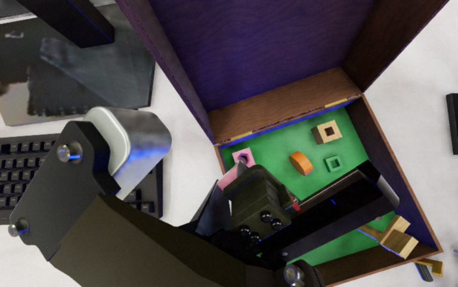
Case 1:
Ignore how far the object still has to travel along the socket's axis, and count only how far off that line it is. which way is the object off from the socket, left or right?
left
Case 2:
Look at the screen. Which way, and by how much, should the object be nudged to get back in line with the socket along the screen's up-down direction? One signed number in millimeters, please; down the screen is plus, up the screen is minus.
-3 mm
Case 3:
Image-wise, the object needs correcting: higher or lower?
Higher
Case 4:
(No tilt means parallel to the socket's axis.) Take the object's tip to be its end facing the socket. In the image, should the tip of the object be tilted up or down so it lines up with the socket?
down
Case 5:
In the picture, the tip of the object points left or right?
right
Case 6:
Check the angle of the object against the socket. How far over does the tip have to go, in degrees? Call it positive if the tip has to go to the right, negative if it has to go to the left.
-11°
